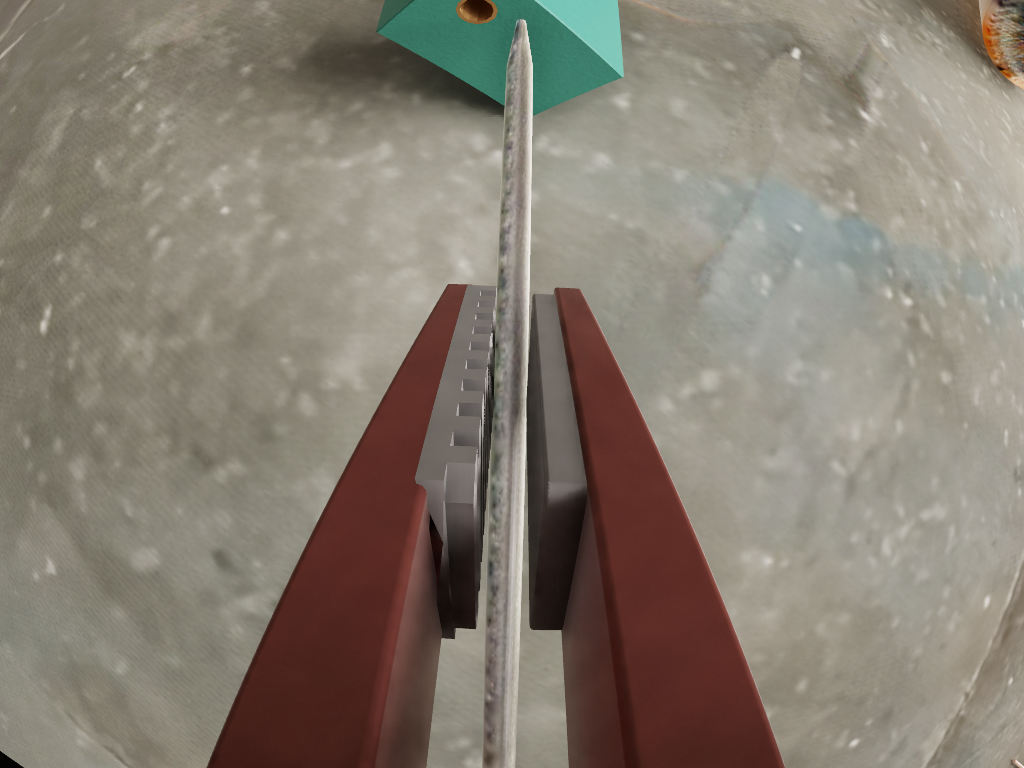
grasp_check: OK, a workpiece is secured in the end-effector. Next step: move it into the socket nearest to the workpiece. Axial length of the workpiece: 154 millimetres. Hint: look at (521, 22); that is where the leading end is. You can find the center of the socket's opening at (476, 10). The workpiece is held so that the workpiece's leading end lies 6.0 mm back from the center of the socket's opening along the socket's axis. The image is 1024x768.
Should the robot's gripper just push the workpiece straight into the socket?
No. Shift the workpiece 9.9 mm left and 2.9 mm farther from the camera. Then push it straight in.
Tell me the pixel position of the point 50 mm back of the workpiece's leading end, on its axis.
(515, 222)
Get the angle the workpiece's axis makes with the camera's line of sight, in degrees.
41.7°
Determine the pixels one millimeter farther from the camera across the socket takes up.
3.0
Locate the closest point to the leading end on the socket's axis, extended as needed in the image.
(474, 27)
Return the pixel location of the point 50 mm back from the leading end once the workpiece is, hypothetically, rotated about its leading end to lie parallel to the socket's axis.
(508, 225)
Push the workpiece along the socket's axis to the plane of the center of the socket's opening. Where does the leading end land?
(522, 5)
